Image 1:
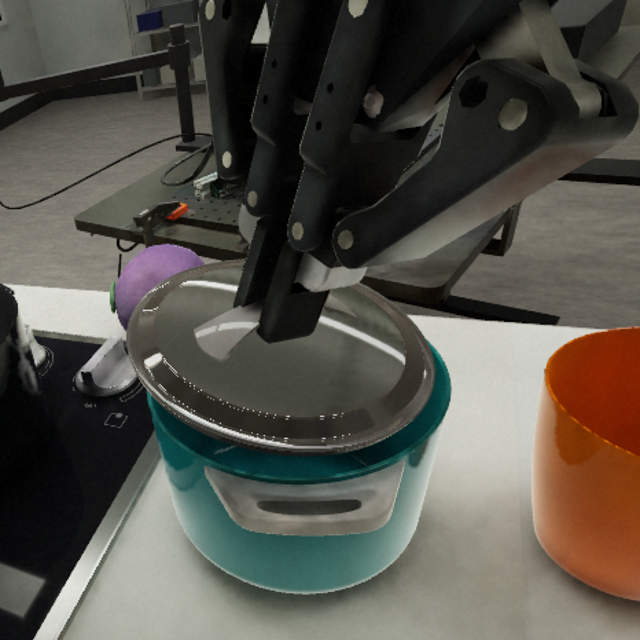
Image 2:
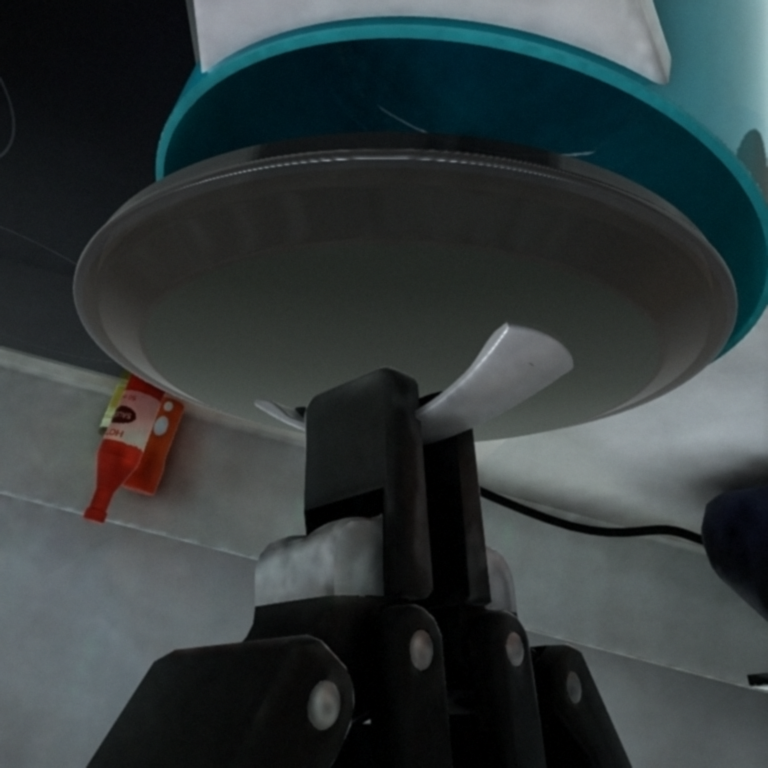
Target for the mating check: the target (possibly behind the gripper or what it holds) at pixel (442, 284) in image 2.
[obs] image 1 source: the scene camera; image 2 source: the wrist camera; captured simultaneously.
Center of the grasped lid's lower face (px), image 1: (271, 345)
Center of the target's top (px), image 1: (286, 371)
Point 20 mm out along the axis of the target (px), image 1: (286, 329)
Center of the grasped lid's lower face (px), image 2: (400, 335)
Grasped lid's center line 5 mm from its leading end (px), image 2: (399, 359)
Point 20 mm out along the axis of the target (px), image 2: (421, 376)
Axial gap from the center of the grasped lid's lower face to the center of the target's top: 12.5 mm
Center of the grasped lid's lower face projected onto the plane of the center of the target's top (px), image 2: (414, 279)
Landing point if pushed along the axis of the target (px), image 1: (272, 370)
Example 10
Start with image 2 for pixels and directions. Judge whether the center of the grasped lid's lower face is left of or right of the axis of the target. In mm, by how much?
Left, 5.6 mm
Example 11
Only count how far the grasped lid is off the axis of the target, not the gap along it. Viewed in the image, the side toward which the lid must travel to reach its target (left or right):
Right
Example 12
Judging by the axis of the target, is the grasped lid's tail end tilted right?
Yes
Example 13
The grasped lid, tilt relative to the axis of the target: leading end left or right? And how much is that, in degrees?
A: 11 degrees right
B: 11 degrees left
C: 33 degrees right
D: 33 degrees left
B
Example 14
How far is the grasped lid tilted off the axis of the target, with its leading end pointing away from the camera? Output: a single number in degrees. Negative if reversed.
-1
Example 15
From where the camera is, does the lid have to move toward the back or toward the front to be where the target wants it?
front
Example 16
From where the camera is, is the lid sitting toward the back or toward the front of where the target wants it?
back
